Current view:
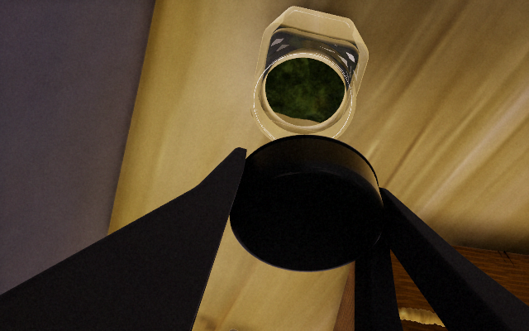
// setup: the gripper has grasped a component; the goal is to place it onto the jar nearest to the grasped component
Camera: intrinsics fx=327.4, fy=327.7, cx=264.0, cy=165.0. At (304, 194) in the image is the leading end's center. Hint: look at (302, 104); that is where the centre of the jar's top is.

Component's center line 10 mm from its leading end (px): (305, 218)
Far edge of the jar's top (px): (297, 151)
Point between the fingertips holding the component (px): (306, 182)
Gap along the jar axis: 28.5 mm
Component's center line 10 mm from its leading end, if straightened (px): (302, 215)
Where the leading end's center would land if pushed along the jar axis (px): (308, 151)

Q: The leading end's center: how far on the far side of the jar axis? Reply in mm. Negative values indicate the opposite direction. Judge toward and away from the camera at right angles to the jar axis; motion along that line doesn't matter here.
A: 18.4

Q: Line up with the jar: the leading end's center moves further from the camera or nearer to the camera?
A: Nearer

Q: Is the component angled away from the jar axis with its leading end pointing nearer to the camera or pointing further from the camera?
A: Nearer

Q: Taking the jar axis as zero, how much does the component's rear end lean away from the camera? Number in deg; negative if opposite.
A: 6

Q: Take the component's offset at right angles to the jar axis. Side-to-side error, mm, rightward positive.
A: 4.1 mm

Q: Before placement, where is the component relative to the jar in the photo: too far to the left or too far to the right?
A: It's too far to the right.

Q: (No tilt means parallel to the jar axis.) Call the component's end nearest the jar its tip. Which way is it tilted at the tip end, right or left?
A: left
